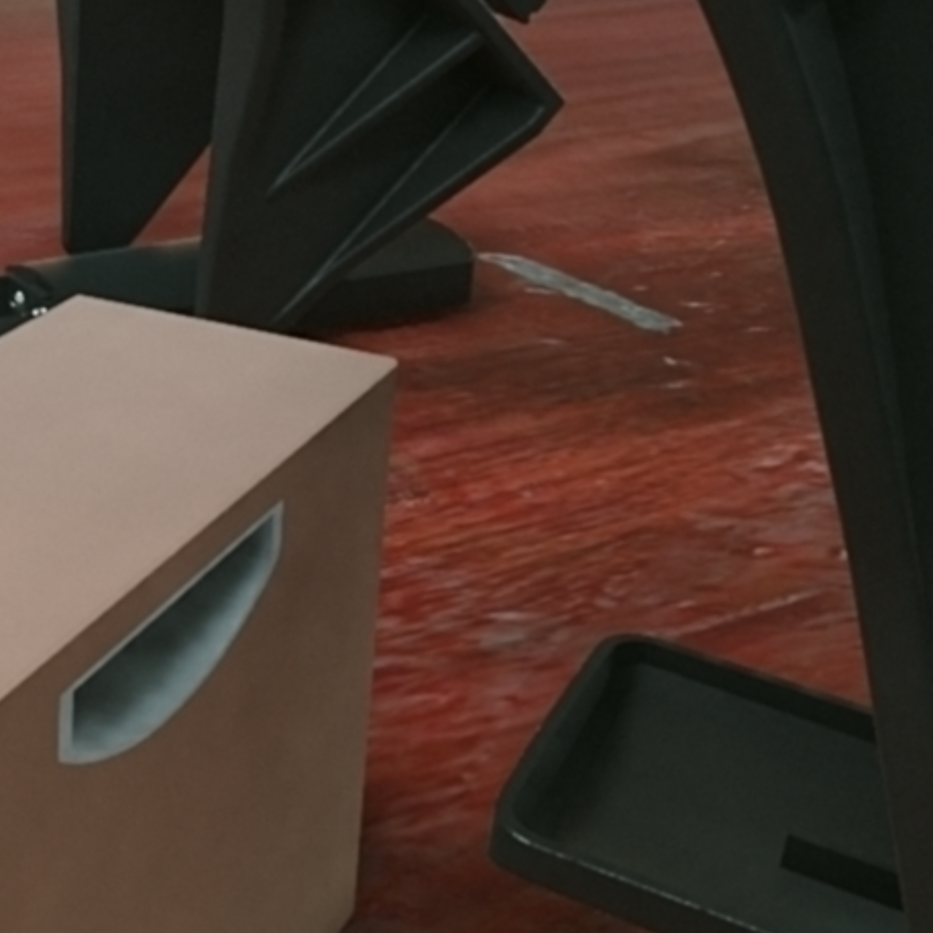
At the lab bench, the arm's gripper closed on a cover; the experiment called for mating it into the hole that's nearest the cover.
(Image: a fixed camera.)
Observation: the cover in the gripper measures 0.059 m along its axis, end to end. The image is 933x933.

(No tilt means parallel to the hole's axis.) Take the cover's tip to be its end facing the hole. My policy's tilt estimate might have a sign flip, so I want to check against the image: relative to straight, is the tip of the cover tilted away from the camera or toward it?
The tip is tilted toward the camera.
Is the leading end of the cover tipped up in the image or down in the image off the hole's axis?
Up
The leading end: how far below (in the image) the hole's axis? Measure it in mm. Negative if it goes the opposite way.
0.3
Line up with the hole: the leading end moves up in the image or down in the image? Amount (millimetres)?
Up, 0.3 mm
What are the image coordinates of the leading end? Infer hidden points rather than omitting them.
(539, 753)
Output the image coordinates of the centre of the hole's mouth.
(180, 649)
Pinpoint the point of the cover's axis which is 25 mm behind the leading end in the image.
(866, 872)
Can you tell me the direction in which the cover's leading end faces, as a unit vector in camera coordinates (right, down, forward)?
[-0.88, -0.24, 0.42]
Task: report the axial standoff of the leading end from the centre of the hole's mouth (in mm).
31.3 mm
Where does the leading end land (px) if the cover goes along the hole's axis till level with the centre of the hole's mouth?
(181, 653)
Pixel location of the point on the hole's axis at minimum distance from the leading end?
(539, 748)
